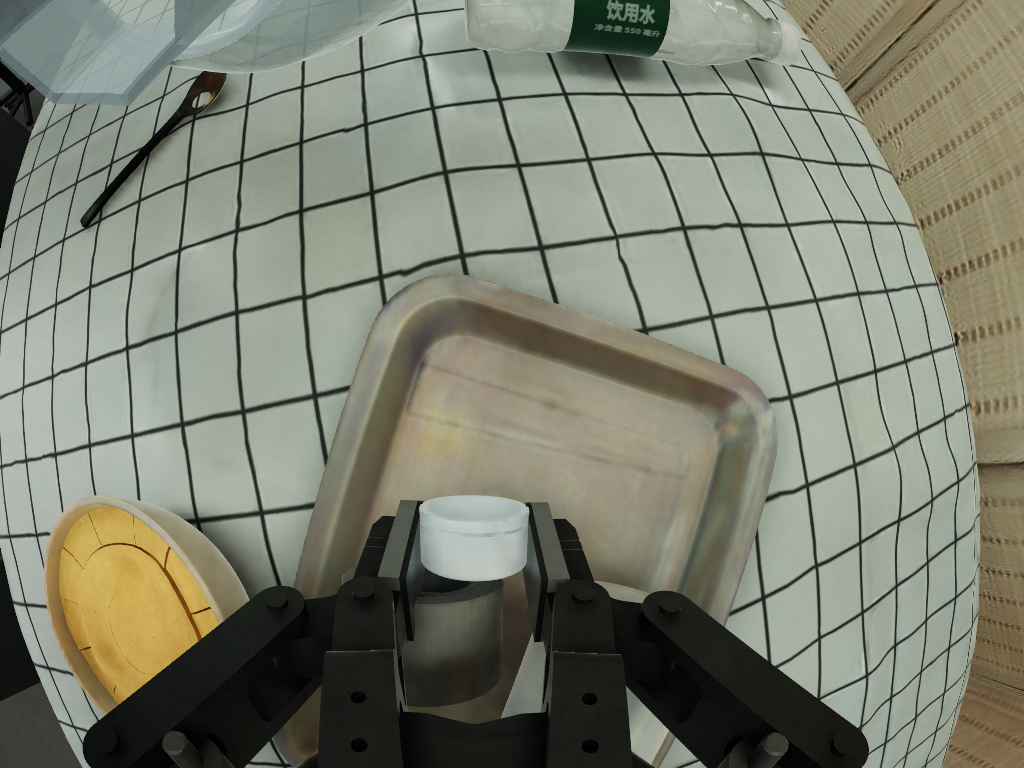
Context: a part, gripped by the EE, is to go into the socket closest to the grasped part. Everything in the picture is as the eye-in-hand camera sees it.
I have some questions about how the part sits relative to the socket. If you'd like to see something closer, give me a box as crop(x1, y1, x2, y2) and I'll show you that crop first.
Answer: crop(330, 398, 700, 768)
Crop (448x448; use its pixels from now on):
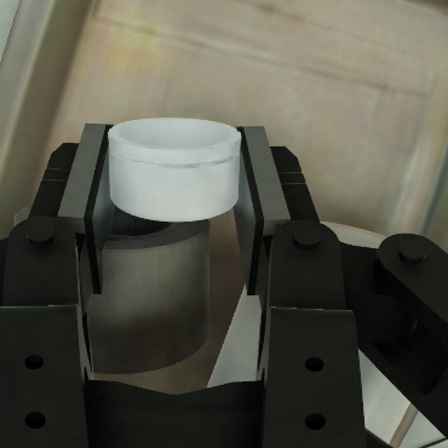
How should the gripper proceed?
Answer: Swing the part's back end 6° away from the viewer, pivoting on its leading end. Move the part 15.2 mm to the left and 8.2 mm away from the viewer. Then slide it straight in.
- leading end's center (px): (174, 198)
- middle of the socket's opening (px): (112, 217)
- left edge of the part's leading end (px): (109, 198)
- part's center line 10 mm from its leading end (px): (174, 159)
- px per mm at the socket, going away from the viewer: 1.1
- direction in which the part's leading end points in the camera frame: [-0.03, 1.00, -0.03]
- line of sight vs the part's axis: 69°
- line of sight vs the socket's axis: 73°
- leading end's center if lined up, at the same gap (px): (111, 189)
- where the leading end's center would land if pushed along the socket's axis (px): (173, 228)
